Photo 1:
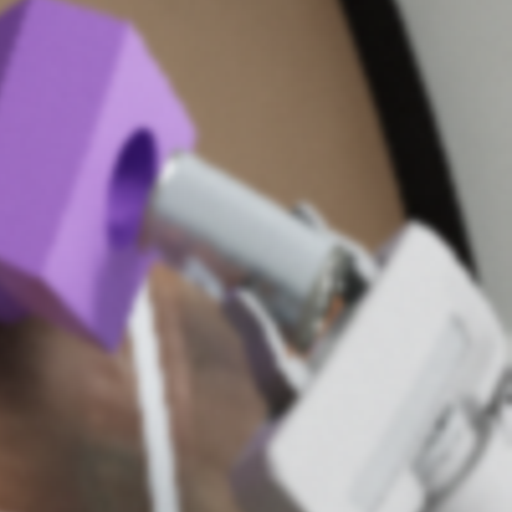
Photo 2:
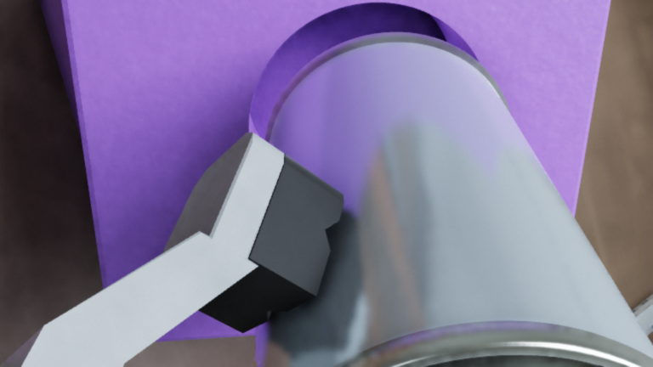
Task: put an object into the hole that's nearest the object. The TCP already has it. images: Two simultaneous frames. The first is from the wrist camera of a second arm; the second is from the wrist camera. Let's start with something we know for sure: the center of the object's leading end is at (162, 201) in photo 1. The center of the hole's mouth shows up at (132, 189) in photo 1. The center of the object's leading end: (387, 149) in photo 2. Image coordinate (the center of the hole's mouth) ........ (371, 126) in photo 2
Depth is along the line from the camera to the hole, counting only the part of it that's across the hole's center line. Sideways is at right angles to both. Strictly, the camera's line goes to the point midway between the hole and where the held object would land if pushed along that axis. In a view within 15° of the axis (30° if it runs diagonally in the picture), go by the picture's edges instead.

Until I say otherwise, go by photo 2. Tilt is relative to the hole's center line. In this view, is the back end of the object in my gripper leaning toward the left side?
Yes
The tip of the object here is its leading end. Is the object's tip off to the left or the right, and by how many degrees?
The right, 7°
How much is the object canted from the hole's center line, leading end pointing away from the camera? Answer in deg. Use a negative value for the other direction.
-4
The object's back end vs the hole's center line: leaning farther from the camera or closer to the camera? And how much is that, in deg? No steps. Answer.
Farther, 4°
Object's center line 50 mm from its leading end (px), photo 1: (253, 256)
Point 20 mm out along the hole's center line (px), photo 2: (388, 157)
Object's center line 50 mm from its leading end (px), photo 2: (423, 298)
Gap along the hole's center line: 16.8 mm
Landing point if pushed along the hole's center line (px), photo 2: (374, 124)
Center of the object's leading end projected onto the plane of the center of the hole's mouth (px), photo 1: (132, 187)
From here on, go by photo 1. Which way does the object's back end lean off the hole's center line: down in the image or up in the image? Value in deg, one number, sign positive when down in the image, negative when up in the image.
6
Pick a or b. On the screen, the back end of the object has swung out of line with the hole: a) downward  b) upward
a
